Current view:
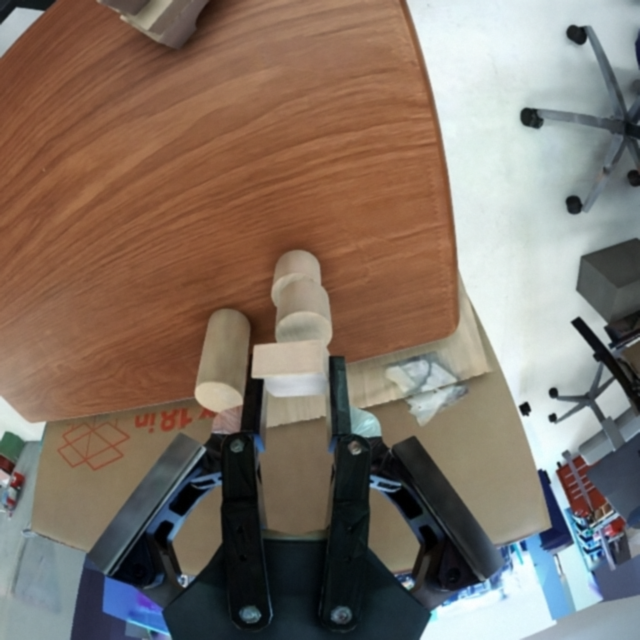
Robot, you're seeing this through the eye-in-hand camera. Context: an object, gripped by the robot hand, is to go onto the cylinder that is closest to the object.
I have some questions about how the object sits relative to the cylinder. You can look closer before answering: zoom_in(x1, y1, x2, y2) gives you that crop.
zoom_in(240, 260, 370, 390)
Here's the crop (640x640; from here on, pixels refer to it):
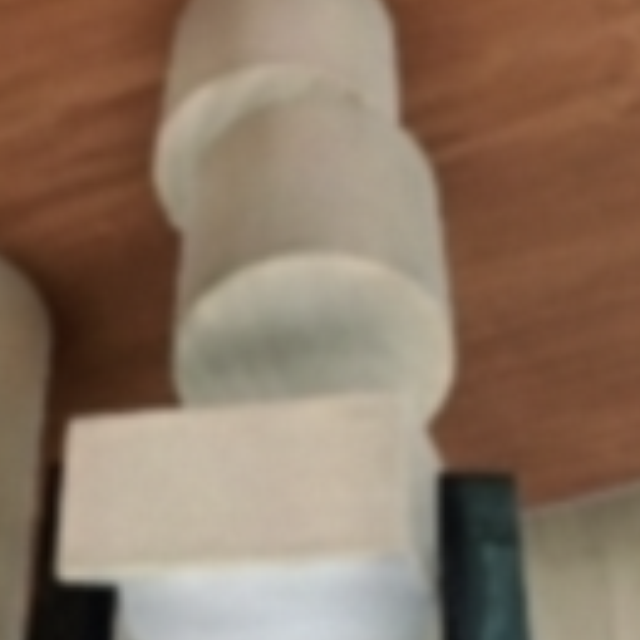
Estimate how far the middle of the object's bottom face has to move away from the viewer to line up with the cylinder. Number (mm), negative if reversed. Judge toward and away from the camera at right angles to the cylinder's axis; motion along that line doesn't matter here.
+3.9
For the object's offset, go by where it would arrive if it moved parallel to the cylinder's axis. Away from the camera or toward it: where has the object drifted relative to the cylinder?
Toward it
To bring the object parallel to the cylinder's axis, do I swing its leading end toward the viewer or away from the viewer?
away
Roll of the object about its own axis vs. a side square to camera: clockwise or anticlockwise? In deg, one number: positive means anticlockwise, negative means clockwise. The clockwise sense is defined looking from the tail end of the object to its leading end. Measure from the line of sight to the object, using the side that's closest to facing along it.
+16
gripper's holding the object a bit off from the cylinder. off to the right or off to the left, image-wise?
to the left
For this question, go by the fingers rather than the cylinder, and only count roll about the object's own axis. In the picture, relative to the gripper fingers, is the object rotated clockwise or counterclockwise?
It's rotated counterclockwise.
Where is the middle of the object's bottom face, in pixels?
(278, 468)
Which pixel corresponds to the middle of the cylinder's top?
(314, 371)
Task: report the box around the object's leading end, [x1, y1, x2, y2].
[63, 382, 467, 536]
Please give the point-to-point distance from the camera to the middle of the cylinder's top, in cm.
15.9 cm
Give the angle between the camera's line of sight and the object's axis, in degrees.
67
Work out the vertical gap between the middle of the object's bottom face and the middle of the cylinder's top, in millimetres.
18.3
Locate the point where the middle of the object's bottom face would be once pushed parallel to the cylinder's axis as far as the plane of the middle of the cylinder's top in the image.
(281, 340)
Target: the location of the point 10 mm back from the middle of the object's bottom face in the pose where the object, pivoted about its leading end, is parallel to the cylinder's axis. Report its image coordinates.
(276, 549)
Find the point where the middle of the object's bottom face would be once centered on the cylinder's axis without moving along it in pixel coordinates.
(313, 500)
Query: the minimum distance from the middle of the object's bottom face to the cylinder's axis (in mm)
5.1
